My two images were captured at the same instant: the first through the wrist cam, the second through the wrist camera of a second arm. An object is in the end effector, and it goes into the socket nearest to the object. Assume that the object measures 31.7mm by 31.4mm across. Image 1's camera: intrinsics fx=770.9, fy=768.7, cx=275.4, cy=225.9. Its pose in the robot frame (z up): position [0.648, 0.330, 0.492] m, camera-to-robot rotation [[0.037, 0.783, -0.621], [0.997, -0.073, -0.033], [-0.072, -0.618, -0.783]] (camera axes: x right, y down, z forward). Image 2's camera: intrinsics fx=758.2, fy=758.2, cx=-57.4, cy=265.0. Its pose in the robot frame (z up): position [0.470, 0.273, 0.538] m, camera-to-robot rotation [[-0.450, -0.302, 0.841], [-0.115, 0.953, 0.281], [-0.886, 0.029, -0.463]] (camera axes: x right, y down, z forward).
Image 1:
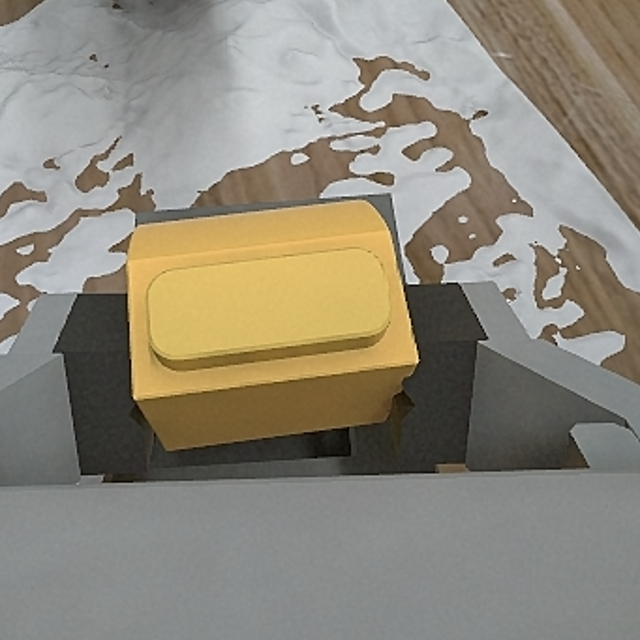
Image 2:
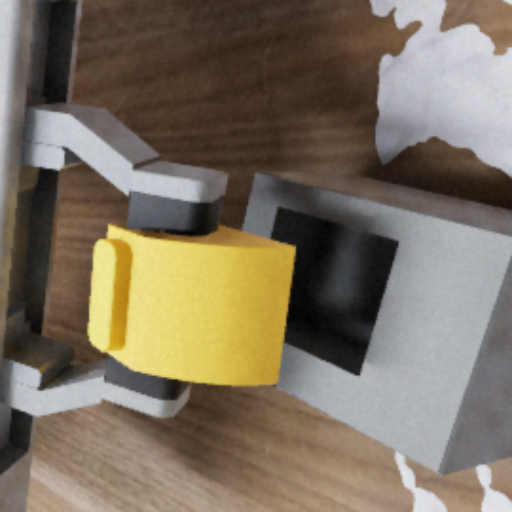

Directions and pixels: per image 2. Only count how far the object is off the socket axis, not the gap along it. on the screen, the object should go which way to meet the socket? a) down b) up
b
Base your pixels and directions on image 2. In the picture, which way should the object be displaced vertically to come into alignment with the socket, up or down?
Up
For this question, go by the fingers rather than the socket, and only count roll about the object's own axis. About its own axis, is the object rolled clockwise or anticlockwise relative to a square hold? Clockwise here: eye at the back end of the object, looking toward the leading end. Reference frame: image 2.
Anticlockwise
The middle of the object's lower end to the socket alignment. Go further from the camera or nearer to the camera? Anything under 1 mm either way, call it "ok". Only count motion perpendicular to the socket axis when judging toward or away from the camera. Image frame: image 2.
Nearer
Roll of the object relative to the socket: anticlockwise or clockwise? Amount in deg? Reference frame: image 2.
5.1° anticlockwise
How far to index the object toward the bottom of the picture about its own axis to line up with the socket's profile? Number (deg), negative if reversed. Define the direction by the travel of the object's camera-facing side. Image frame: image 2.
5.1
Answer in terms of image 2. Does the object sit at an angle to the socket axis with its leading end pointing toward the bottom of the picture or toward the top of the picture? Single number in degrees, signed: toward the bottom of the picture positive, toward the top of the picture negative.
0.8
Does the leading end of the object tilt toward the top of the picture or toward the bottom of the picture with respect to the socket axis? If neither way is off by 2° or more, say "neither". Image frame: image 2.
neither
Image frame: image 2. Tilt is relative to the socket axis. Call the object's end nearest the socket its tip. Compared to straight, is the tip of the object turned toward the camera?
Yes
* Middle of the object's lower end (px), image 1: [262, 332]
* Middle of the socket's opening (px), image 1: [253, 371]
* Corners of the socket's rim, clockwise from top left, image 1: [164, 299], [339, 287], [357, 455], [154, 468]
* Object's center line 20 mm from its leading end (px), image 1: [261, 281]
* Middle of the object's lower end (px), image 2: [242, 298]
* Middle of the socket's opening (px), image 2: [316, 287]
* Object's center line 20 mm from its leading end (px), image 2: [168, 301]
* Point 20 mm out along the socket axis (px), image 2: [260, 291]
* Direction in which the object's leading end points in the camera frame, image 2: [0.96, -0.03, 0.27]
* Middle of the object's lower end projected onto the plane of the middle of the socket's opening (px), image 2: [298, 294]
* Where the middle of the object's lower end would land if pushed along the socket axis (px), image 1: [272, 392]
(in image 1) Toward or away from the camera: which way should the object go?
Away from the camera
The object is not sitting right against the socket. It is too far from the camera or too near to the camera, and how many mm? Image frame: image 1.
Too near to the camera, by 4.8 mm.
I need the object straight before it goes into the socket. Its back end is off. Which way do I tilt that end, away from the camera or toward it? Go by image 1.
Away from the camera.
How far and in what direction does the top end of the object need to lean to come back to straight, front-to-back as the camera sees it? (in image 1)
11.8° away from the camera
